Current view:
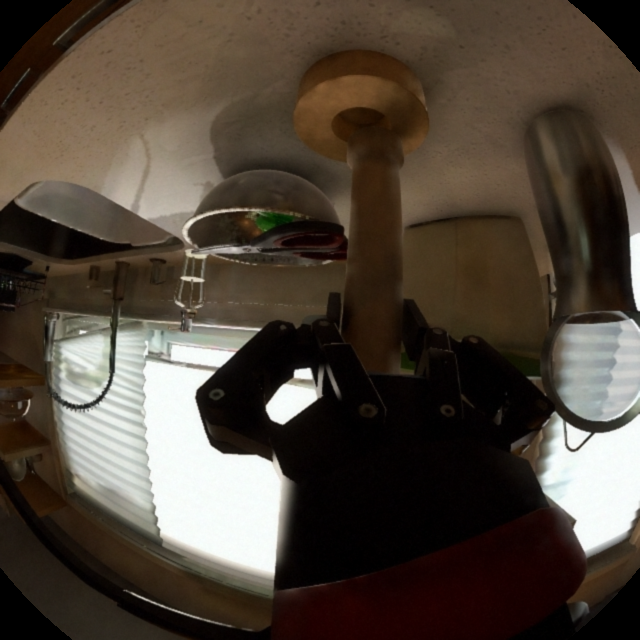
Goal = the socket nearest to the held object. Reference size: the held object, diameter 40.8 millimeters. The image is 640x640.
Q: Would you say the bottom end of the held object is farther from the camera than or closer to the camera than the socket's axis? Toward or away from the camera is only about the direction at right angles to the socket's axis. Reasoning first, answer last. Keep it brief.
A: Leading end at (375, 142), socket at (361, 127)
Gap along the axis ≈ 5.7 mm
Pushed straight in, it lands at (374, 137)
Its miss has a component of 9.6 px farther from the camera
Scale that way ≈ 0.87 px/mm
Offset = 9.6 / 0.87 = 11.0 mm
=> farther
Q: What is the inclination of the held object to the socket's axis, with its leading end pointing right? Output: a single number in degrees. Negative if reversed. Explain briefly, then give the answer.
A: Leading end at (375, 142)
50 mm back along its center line: (375, 198)
If it were straight, that would be at (375, 198)
The difference has a component of 0.0 px left
At about 1.51 px/mm, that's 0.0 / 1.51 = 0.0 mm
Its rear end leans asin(0.0 / 50) = 0° that way
=> 0
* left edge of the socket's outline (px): (331, 127)
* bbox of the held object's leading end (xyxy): [347, 125, 401, 157]
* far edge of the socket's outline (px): (362, 145)
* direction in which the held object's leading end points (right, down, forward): [0.07, -1.00, 0.07]
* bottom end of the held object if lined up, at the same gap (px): (361, 132)
